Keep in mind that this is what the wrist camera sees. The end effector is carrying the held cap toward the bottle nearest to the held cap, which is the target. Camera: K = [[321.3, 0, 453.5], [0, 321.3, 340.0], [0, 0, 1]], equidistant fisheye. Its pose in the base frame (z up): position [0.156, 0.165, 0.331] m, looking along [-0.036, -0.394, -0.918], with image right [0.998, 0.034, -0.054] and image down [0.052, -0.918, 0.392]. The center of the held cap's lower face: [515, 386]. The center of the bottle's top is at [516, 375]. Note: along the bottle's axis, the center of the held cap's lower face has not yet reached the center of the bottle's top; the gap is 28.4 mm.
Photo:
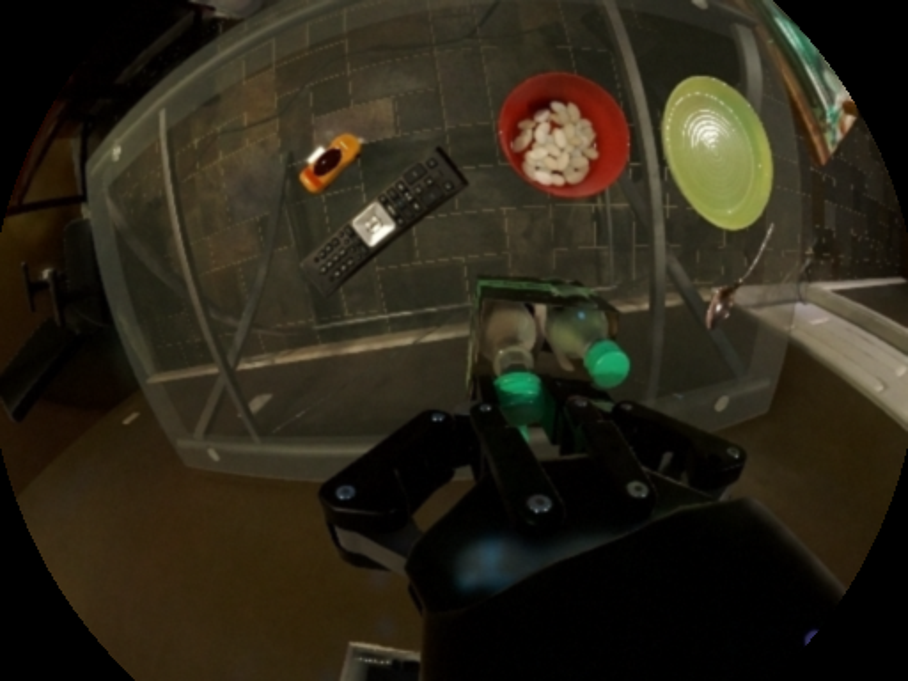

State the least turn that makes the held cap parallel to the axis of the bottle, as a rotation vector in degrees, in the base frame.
[-27, -4, 0]

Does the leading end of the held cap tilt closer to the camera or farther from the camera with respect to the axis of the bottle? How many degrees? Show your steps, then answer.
If it were straight, the held cap would be seen about 32° from end-on
It's seen about 59° from end-on
Its back end leans 59 - 32 = 27° farther from the camera, so its leading end points closer to the camera
Final answer: Closer, 27 degrees

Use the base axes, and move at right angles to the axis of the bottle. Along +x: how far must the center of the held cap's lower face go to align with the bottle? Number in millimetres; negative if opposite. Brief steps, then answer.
Move right ≈ 1.6 mm, along [0.95, 0.31, 0.00]
Move farther from the camera ≈ 11.0 mm, along [0.31, -0.95, 0.00]
x: 1.6 × 0.95 + 11.0 × 0.31 = 4.9 mm
Final answer: 4.9

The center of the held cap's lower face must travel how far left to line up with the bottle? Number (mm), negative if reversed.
-1.6

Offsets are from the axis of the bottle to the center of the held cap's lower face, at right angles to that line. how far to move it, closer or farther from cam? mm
farther, 11.0 mm

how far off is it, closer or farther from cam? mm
closer, 11.0 mm
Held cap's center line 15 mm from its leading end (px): [518, 412]
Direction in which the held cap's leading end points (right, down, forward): [0.00, -0.77, 0.64]
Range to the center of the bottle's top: 19.1 cm
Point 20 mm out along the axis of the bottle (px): [520, 394]
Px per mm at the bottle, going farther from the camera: 1.5
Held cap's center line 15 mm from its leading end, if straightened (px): [519, 403]
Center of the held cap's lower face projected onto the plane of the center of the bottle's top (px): [509, 360]
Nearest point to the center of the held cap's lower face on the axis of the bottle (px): [522, 402]
